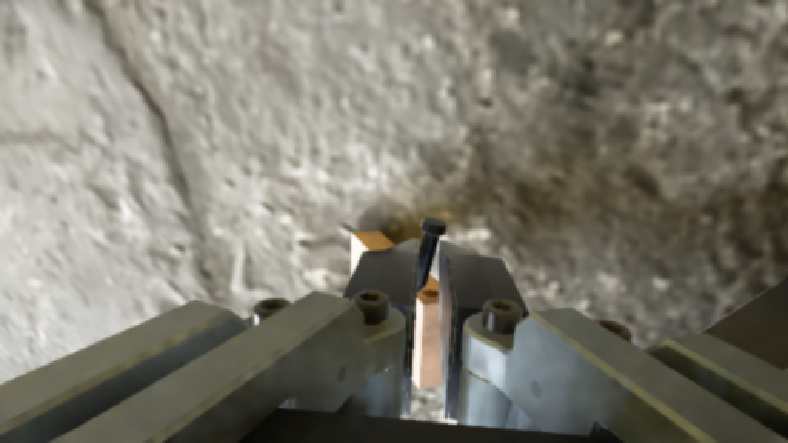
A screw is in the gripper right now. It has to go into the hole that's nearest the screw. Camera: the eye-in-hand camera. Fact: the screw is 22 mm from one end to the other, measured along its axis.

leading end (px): (416, 291)
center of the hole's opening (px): (430, 293)
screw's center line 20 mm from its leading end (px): (433, 228)
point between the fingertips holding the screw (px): (428, 249)
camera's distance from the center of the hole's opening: 14.6 cm
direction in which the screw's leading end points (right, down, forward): [-0.21, 0.93, 0.30]
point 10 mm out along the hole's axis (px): (432, 263)
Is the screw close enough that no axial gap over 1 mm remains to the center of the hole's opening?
no
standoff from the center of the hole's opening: 4.9 mm
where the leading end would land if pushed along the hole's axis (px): (416, 306)
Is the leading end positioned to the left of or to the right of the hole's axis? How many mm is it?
left, 4.2 mm
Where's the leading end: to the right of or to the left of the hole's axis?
left
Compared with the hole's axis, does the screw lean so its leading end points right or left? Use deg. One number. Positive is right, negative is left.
-11
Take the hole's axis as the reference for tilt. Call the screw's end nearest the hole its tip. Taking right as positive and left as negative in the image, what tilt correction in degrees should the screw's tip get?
11°
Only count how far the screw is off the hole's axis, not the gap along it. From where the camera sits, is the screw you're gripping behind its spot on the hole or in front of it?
In front
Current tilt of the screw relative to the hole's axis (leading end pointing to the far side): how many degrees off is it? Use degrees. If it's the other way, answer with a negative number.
0
